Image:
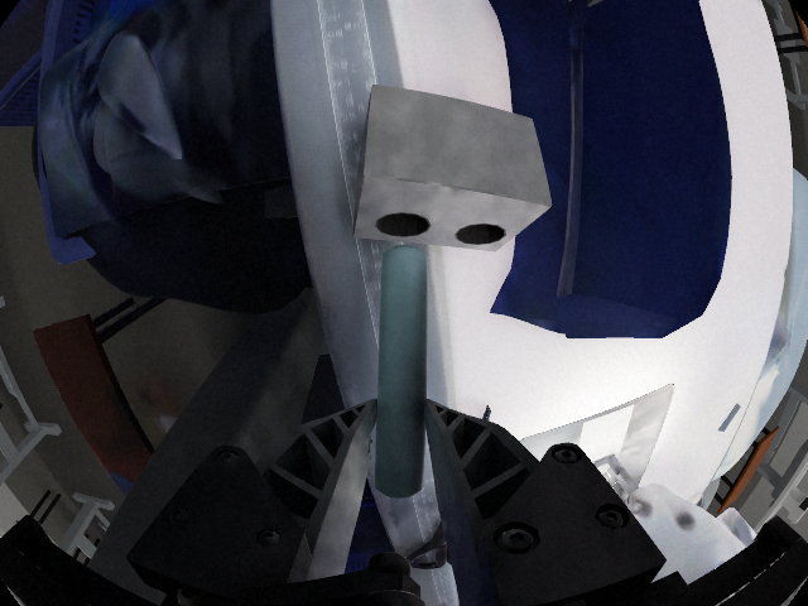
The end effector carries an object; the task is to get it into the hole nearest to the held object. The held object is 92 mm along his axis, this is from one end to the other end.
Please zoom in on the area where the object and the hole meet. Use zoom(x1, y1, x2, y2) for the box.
zoom(290, 170, 540, 420)
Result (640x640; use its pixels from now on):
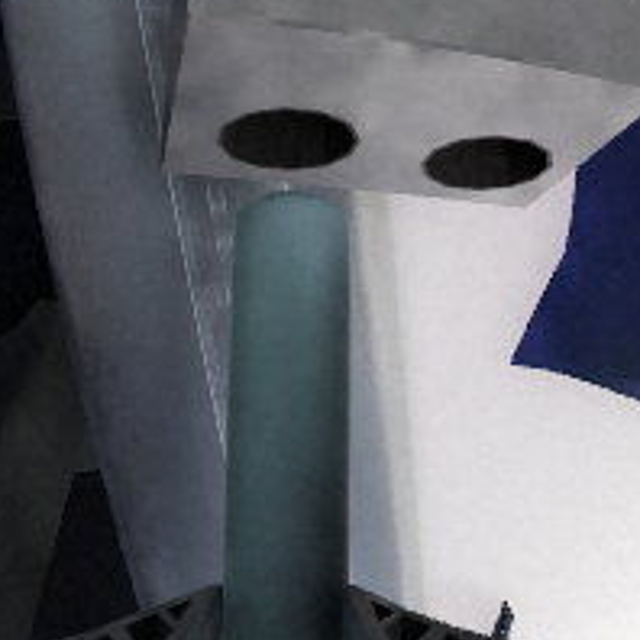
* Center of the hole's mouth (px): (288, 141)
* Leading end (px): (292, 204)
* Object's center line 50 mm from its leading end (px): (284, 540)
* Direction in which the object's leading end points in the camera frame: [0.02, -0.97, 0.23]
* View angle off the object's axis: 68.0°
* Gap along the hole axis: 8.4 mm
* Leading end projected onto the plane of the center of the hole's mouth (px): (293, 154)
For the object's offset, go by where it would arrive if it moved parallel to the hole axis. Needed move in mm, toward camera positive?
4.8 mm
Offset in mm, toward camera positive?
-4.8 mm
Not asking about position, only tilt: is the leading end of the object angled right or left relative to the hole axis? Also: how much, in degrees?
Right, 0.8°
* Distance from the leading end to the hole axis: 4.9 mm
